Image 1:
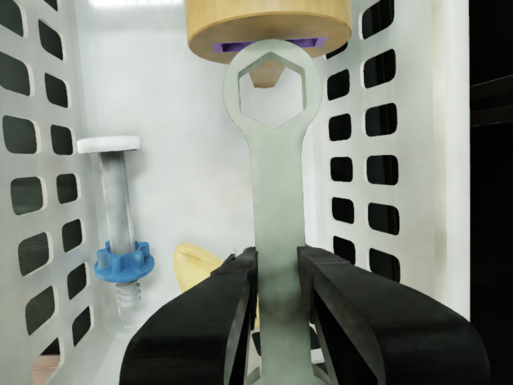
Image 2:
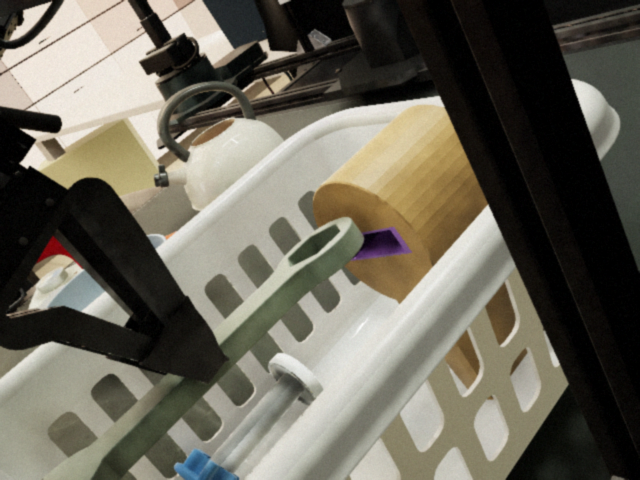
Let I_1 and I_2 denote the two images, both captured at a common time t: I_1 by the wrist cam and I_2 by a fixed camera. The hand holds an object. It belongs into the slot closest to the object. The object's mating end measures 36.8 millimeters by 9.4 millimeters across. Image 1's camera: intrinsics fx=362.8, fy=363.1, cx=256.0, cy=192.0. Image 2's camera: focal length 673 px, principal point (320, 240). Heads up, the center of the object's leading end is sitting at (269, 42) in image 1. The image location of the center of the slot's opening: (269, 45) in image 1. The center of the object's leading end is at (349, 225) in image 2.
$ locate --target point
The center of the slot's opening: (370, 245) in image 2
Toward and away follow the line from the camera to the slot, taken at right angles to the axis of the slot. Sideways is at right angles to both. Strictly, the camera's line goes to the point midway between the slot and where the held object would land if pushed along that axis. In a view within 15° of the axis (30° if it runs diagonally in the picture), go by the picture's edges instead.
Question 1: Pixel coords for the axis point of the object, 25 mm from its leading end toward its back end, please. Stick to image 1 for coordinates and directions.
(272, 110)
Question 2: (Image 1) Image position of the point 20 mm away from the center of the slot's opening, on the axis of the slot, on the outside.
(271, 95)
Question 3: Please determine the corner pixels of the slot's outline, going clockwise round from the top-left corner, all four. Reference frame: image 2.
(339, 239), (390, 229), (405, 251), (353, 258)
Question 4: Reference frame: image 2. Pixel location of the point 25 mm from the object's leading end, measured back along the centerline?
(309, 264)
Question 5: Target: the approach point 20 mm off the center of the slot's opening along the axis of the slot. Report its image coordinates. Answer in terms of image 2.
(340, 275)
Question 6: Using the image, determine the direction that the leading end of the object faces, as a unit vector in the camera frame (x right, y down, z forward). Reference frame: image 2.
[0.65, -0.62, 0.44]
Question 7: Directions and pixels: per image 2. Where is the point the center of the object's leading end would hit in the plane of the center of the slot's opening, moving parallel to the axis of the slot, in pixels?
(353, 221)
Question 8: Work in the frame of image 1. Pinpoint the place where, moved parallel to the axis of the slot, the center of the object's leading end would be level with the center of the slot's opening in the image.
(269, 34)
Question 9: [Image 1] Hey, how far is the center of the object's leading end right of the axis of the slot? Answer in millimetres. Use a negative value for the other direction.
0.3
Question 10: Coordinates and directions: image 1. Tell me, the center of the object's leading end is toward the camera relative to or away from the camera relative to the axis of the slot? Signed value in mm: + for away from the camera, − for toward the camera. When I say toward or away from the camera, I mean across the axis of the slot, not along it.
-12.6
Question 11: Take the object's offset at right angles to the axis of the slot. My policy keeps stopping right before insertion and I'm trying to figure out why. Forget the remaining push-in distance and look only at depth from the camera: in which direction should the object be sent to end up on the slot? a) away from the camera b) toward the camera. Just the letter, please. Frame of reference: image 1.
a
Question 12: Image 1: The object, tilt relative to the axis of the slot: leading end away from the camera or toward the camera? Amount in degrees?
0°
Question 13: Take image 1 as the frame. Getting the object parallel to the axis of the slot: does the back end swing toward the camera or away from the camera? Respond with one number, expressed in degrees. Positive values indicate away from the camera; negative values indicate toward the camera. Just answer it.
0
